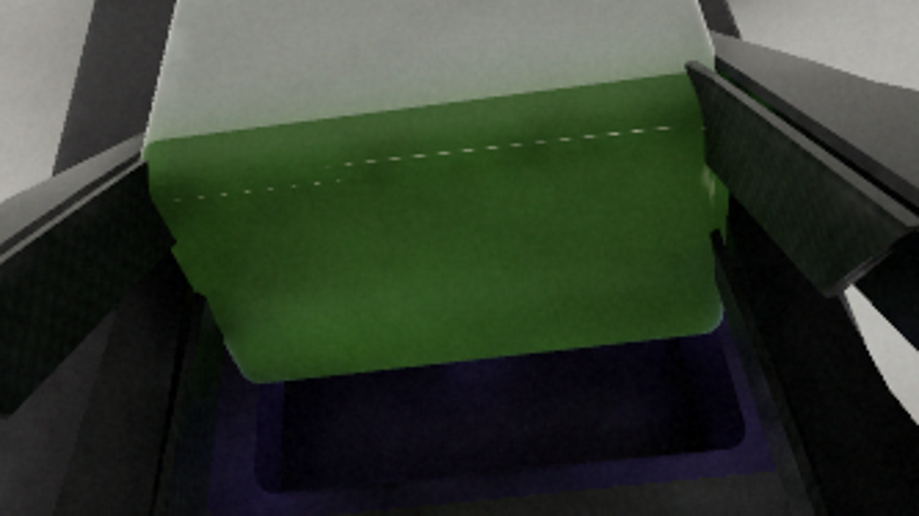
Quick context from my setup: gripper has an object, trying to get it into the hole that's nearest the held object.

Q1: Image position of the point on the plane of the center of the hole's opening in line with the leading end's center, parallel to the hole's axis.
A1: (474, 291)

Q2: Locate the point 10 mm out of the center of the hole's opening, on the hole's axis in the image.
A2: (490, 301)

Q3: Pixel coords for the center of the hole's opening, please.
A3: (490, 345)

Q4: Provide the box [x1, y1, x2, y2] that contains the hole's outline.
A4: [252, 221, 752, 495]

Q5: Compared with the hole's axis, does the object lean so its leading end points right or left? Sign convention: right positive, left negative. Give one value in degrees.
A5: 7

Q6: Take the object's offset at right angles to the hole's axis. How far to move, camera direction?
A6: 7 mm toward the camera.

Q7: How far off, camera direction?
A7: 7 mm too far from the camera.

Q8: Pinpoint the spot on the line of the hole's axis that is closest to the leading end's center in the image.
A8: (490, 312)

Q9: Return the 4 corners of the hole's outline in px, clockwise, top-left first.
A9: (265, 258), (685, 221), (752, 447), (252, 495)

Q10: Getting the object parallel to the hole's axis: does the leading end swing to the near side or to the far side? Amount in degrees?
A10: 1° to the far side

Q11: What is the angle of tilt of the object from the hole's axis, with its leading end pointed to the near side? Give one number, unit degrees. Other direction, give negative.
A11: 1

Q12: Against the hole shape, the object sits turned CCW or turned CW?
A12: CW

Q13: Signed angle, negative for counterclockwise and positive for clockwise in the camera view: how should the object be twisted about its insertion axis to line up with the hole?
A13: -2°

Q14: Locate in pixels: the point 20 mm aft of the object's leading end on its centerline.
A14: (449, 151)

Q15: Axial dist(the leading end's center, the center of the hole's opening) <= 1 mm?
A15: no
